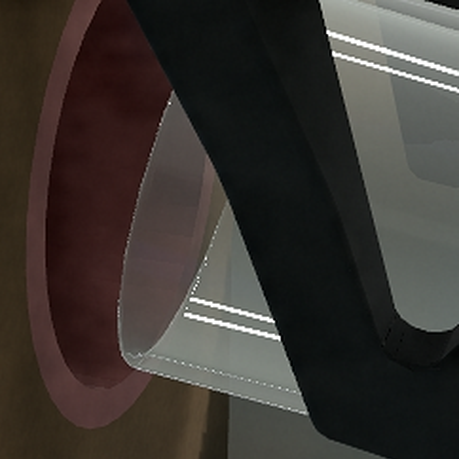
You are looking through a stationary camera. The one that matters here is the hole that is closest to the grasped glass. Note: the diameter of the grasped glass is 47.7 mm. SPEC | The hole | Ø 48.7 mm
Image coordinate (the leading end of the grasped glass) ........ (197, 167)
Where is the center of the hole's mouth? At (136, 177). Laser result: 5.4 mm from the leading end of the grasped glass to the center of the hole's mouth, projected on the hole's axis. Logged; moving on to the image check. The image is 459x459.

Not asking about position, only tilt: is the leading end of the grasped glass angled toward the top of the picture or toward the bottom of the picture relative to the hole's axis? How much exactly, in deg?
Up, 9 deg
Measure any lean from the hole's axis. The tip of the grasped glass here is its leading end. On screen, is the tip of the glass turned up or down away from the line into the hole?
up
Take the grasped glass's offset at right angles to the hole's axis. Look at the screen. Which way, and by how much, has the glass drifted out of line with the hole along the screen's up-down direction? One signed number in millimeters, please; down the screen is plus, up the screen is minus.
-2.0 mm
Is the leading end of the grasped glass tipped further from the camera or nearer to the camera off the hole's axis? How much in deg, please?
Nearer, 5 deg
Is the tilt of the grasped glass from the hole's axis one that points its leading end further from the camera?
No
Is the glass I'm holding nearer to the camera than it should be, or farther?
It's farther than it should be.
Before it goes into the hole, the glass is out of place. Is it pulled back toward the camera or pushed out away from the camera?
Pushed out
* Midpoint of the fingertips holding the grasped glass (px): (434, 304)
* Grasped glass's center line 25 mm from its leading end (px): (422, 229)
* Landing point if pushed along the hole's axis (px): (151, 162)
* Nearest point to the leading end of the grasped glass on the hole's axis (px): (182, 183)
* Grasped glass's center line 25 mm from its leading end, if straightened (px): (429, 192)
